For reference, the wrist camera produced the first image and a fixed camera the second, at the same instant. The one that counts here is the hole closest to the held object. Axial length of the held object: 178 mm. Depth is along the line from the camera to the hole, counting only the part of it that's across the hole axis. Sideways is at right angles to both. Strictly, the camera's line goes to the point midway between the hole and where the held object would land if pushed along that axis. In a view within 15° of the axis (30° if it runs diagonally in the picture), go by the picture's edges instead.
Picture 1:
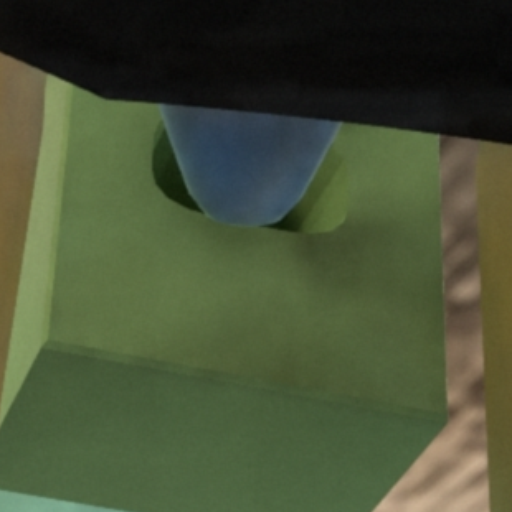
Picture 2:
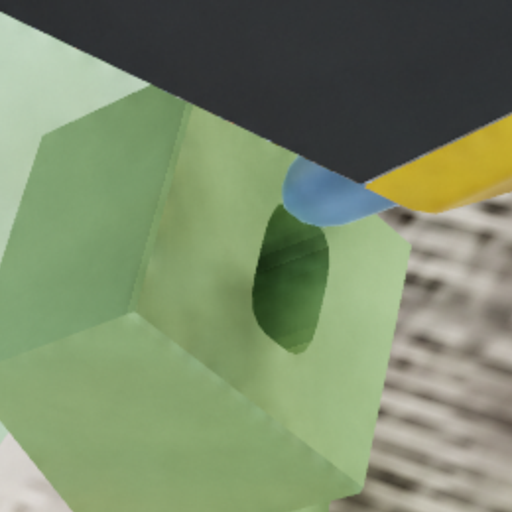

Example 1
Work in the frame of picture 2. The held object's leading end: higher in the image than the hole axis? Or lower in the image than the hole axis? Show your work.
Leading end at (287, 206), hole at (291, 277)
Gap along the axis ≈ 4.5 mm
Pushed straight in, it lands at (249, 221)
Its miss has a component of 67.4 px toward the top of the picture
Scale that way ≈ 11.61 px/mm
Offset = 67.4 / 11.61 = 5.8 mm
Answer: higher
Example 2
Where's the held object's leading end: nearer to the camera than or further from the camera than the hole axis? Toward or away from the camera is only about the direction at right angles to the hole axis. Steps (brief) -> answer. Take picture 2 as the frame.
Picture 2: leading end at (287, 206), hole at (291, 277)
Picture 1: leading end at (242, 210), hole at (251, 171)
Let g be the gap along the axis, d the offset away from picture 2's camera, and s the offset downward in picture 2
s ≈ -5.8 mm
In picture 2 it looks 1.7 mm out along the axis: 0.78 g + 0.62 d + 0.01 s = 1.7
In picture 1 it looks 0.8 mm across the axis (right is positive): -0.95 d + 0.32 s = 0.8
Solving: g = 4.5 mm, d = -2.8 mm
Answer: nearer
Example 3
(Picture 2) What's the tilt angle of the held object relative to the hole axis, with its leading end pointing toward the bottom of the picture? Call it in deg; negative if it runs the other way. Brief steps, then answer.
Leading end at (287, 206)
10 mm back along its center line: (383, 150)
If it were straight, that would be at (378, 170)
The difference has a component of 17.3 px toward the top of the picture
At about 12.24 px/mm, that's 17.3 / 12.24 = 1.4 mm
Its back end leans asin(1.4 / 10) = 8° that way, so its leading end points toward the bottom of the picture
Answer: 8
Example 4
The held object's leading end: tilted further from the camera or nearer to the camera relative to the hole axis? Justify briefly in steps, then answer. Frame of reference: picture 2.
If it were straight, the held object would be seen about 52° from end-on
It's seen about 66° from end-on
Its back end leans 66 - 52 = 14° further from the camera, so its leading end points nearer to the camera
Answer: nearer
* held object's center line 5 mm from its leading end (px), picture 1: (246, 164)
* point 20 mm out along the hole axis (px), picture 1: (353, 0)
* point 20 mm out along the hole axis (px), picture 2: (474, 210)
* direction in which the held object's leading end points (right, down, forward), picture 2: [-0.77, 0.44, 0.47]
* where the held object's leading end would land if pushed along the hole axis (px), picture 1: (221, 245)
